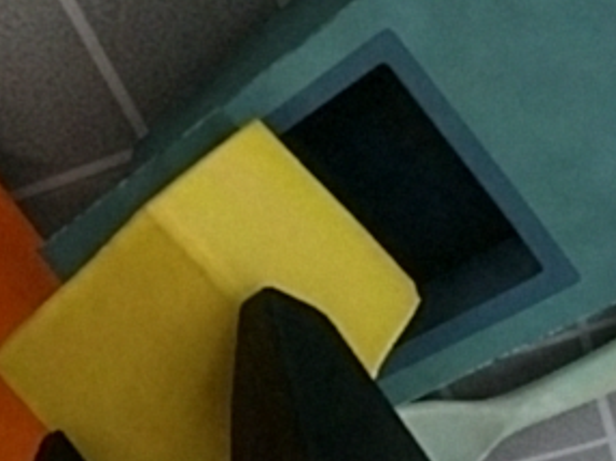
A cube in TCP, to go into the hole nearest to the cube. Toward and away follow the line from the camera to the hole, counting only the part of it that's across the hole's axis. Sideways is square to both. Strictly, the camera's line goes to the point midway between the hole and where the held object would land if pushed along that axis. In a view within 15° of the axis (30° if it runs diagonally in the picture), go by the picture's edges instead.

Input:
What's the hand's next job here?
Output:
Twist the cube 6.1° clockwise, as seen from its back end. Move the cube 8.1 mm right and 14.1 mm toward the camera. Then push it straight in.
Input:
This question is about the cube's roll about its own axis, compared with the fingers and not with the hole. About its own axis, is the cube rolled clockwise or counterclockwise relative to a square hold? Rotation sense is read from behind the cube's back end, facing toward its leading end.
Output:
Counterclockwise
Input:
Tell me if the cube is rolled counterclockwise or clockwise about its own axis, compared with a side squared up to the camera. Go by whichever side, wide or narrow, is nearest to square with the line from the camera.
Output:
Clockwise
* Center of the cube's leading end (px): (262, 268)
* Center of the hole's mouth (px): (364, 227)
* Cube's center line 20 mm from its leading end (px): (206, 338)
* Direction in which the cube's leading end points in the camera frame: [0.37, -0.32, 0.87]
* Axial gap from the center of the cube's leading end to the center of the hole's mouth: 4.0 mm
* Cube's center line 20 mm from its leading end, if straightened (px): (204, 337)
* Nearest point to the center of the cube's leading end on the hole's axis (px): (356, 239)
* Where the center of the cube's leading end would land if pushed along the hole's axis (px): (272, 257)
